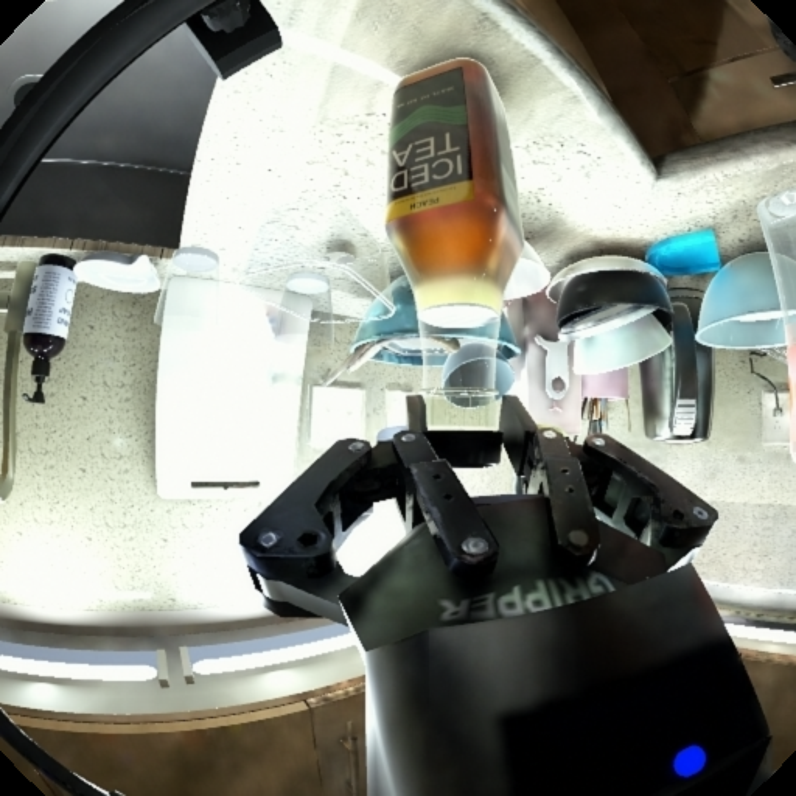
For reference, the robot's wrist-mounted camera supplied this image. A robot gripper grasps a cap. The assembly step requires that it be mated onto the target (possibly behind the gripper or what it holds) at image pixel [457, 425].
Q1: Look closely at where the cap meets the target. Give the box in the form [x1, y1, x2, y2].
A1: [380, 360, 540, 520]
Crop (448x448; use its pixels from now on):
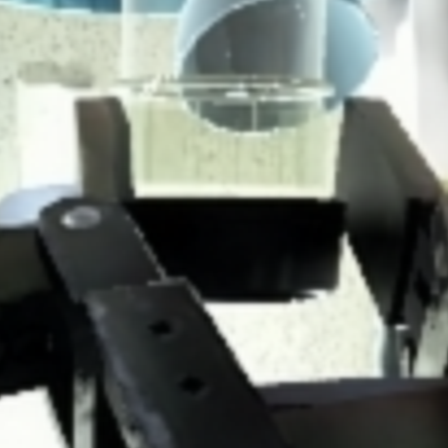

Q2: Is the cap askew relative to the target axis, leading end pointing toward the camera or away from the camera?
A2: away
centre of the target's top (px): [218, 184]
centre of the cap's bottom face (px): [228, 200]
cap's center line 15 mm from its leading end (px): [226, 291]
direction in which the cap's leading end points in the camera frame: [0.03, -0.99, 0.12]
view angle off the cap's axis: 88°
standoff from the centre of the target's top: 3 mm
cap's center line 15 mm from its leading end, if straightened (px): [225, 290]
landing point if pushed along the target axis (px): [228, 184]
